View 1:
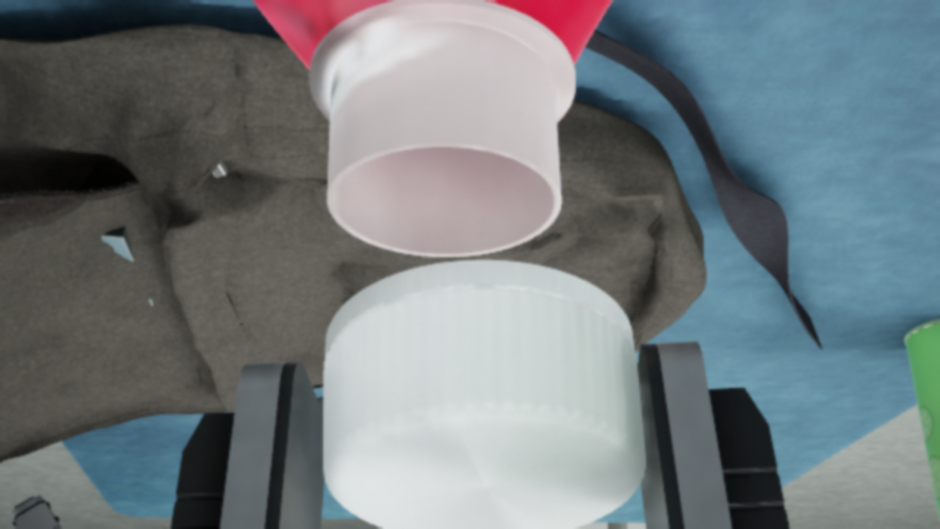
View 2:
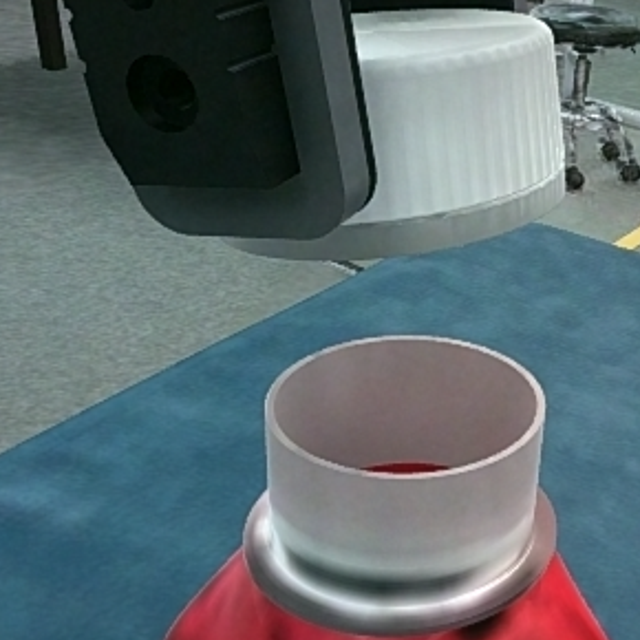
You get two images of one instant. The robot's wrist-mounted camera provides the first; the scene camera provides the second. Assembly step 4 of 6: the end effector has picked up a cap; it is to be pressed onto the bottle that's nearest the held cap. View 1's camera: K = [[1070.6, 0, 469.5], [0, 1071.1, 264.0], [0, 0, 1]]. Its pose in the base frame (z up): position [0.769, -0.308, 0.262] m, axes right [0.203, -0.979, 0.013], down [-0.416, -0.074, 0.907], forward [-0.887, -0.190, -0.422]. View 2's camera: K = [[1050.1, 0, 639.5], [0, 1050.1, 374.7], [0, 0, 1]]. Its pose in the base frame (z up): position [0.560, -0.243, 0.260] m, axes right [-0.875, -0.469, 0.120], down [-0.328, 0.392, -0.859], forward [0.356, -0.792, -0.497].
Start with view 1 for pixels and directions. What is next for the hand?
Swing the cap's back end 10 degrees away from the camera, pivoting on its leading end. Shift the cap 5 mm left and 5 mm away from the camera. Then slide it straight on.
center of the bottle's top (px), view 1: (444, 206)
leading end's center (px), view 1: (479, 347)
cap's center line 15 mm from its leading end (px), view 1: (483, 451)
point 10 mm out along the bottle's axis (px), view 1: (445, 268)
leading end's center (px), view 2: (394, 203)
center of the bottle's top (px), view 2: (409, 398)
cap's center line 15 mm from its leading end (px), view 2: (374, 75)
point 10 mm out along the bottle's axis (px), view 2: (410, 328)
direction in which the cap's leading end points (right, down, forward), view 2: [0.05, 0.89, 0.45]
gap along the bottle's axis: 24 mm
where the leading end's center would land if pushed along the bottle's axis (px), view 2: (394, 373)
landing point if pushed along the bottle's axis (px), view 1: (476, 191)
